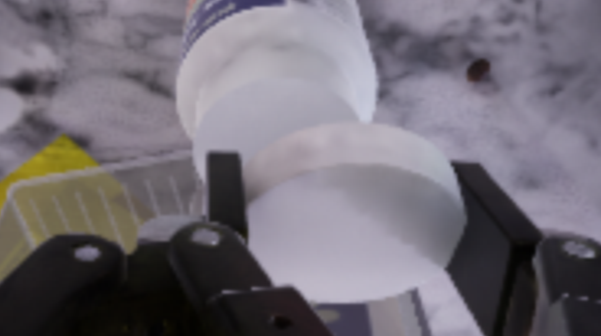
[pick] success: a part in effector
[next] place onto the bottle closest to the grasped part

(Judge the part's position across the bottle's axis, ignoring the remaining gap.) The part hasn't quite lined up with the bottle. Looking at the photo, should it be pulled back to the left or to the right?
It should be pulled back to the left.
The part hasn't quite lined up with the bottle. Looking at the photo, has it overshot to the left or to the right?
It has overshot to the right.
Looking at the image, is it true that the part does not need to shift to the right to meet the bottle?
Yes
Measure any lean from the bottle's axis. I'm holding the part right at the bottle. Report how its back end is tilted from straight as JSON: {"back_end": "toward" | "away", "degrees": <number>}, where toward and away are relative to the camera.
{"back_end": "away", "degrees": 12}
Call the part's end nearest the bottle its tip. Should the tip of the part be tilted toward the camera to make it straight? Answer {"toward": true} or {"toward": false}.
{"toward": false}
